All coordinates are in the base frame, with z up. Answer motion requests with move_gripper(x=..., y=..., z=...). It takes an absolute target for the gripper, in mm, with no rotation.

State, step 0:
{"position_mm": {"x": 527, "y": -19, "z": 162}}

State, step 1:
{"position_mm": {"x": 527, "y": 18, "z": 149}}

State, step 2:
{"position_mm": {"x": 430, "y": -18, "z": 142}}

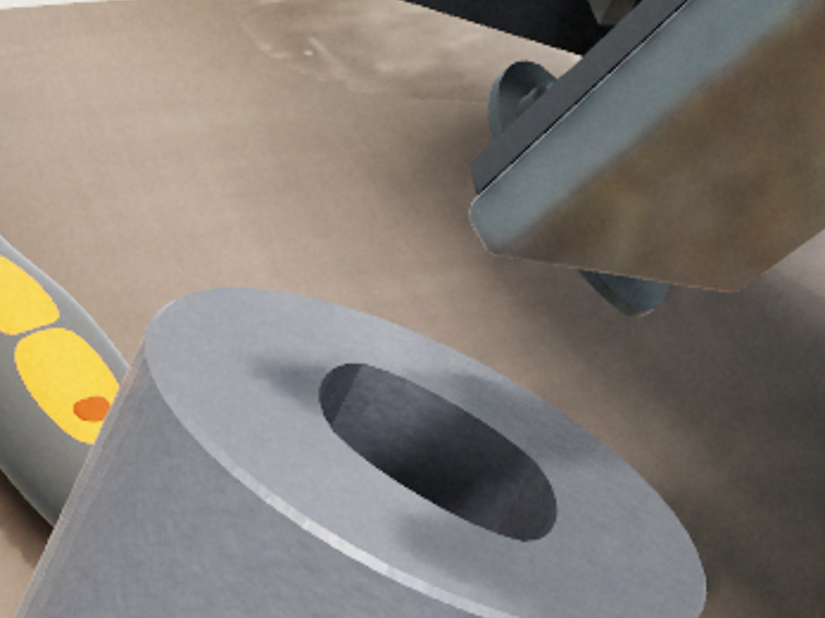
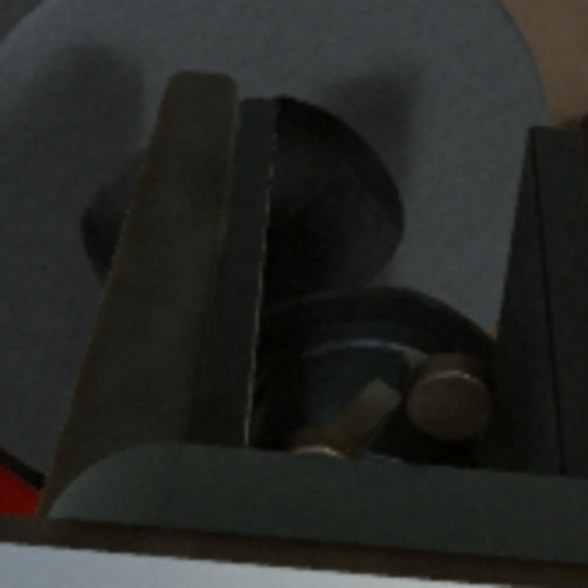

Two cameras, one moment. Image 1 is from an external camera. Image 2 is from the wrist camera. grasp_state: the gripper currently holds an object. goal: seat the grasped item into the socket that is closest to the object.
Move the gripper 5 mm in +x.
move_gripper(x=435, y=-18, z=142)
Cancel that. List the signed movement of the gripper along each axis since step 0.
{"x": -97, "y": 1, "z": -20}
